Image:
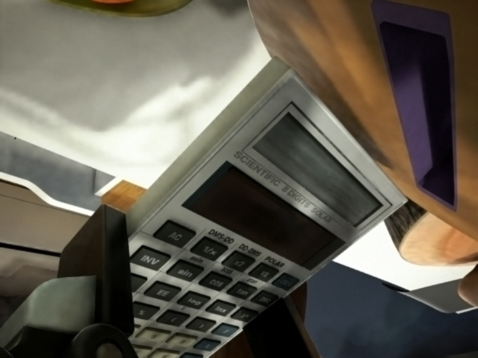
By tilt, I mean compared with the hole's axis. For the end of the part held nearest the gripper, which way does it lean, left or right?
left
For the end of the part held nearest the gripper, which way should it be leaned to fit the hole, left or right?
right
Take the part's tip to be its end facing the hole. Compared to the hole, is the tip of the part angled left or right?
Right.
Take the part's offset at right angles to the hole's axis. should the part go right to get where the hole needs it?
yes
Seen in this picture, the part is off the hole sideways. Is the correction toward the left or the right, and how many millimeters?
Toward the right, 13.6 mm
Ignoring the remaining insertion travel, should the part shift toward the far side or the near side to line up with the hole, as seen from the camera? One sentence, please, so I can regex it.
It should shift toward the near side.
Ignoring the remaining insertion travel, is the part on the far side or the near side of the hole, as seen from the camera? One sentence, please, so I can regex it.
It is on the far side.
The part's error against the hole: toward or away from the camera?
Away
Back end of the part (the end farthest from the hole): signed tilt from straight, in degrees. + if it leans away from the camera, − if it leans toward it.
13°
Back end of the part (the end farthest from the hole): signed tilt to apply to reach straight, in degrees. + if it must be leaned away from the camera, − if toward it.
-13°
